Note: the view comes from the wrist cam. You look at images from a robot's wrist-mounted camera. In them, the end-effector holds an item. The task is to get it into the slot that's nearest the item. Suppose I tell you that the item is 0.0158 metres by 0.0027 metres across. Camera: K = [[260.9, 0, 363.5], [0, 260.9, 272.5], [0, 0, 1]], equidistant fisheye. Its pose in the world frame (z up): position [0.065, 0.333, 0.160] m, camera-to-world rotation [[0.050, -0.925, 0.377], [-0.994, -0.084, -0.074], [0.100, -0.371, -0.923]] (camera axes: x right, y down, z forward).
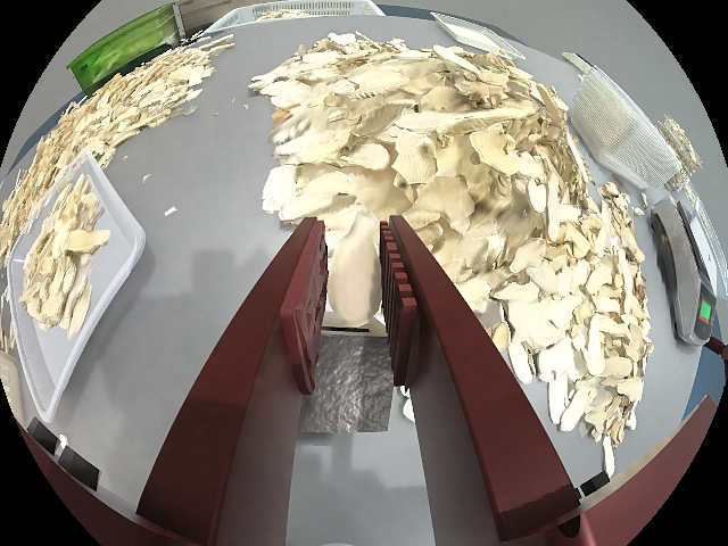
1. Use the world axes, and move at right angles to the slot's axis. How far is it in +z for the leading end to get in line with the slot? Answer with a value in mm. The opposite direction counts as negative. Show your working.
Move right ≈ -3.5 mm, along [-0.01, -1.00, 0.02]
Move away from the camera ≈ 5.8 mm, along [0.38, -0.02, -0.92]
z: -3.5 × 0.02 + 5.8 × -0.92 = -5.4 mm
=> -5.4
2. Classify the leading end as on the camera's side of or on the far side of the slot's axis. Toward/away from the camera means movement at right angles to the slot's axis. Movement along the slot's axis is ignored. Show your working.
Leading end at (352, 327), slot at (339, 329)
Gap along the axis ≈ 2.2 mm
Pushed straight in, it lands at (351, 334)
Its miss has a component of 4.7 px towards the camera
Scale that way ≈ 0.81 px/mm
Offset = 4.7 / 0.81 = 5.8 mm
=> camera's side
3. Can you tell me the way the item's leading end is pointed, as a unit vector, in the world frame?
[-0.99, 0.03, -0.16]
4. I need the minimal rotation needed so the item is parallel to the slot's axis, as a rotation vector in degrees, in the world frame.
[-1, -13, 2]
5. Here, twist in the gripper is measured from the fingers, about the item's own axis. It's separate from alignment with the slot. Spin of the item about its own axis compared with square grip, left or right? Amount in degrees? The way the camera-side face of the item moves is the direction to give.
7° right
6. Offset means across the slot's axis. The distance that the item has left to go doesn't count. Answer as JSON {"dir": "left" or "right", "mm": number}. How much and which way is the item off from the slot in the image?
{"dir": "right", "mm": 3.5}
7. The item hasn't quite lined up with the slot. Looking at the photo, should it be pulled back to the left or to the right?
It should be pulled back to the left.
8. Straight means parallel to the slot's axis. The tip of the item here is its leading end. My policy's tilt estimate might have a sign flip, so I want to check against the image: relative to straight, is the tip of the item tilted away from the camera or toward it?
The tip is tilted toward the camera.
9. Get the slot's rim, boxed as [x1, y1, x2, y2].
[307, 325, 372, 332]
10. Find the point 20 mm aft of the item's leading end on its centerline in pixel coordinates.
(360, 256)
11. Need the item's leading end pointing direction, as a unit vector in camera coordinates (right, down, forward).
[-0.10, 0.97, -0.23]
